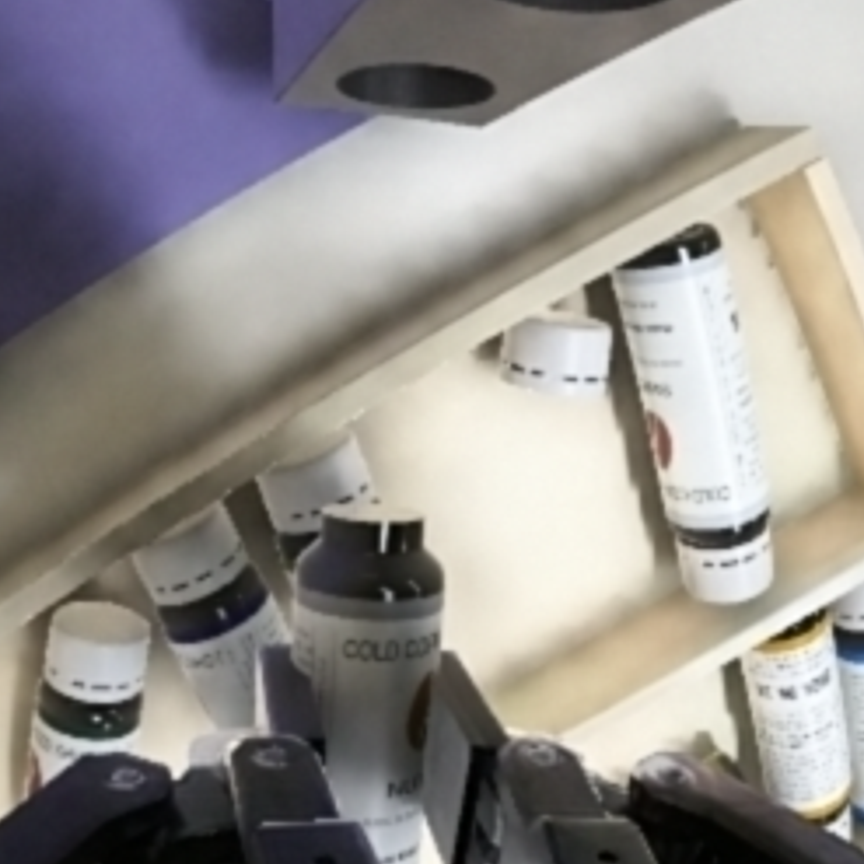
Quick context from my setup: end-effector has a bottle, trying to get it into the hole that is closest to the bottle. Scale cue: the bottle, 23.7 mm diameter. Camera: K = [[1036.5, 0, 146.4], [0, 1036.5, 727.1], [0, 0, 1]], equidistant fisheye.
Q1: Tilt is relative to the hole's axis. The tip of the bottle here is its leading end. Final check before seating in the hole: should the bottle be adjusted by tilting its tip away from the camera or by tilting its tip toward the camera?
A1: It should be adjusted by tilting its tip 4.2° away from the camera.
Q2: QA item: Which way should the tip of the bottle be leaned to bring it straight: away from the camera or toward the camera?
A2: The tip should be leaned 4.2° away from the camera.
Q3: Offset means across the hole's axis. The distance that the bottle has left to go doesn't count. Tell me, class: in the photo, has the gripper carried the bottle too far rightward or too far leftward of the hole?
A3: It has carried it too far leftward.
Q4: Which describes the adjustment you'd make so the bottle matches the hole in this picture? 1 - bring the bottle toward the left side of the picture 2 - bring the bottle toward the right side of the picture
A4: 2
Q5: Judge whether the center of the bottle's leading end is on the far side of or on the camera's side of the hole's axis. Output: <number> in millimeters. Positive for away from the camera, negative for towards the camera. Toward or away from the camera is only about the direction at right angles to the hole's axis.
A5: -2.7
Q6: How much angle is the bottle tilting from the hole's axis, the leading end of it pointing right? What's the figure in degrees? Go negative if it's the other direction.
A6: -0.3
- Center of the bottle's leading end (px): (372, 512)
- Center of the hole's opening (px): (415, 87)
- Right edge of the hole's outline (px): (495, 92)
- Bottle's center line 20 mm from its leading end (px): (366, 636)
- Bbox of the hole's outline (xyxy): [335, 63, 495, 108]
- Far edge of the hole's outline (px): (414, 108)
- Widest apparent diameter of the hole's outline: 160 px
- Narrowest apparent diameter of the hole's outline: 45 px
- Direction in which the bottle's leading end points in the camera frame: [-0.01, -0.92, -0.38]
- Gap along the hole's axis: 67.5 mm
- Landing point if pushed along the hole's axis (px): (380, 81)
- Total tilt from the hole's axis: 4.2°
